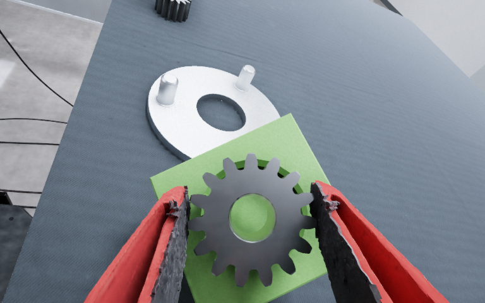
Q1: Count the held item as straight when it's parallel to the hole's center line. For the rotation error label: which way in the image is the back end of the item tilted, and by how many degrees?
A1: Right, 4.8°
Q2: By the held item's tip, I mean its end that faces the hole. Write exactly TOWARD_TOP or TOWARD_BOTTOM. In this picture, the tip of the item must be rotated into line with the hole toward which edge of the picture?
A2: TOWARD_BOTTOM
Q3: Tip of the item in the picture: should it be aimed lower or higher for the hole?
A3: lower
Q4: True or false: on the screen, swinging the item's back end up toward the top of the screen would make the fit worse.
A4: False
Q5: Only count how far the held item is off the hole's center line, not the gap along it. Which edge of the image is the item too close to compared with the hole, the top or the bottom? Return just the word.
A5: bottom
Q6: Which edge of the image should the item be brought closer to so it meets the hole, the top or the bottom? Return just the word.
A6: top
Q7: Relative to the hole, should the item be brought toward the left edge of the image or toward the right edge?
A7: It should be brought toward the right edge.
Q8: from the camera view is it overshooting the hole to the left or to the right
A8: to the left
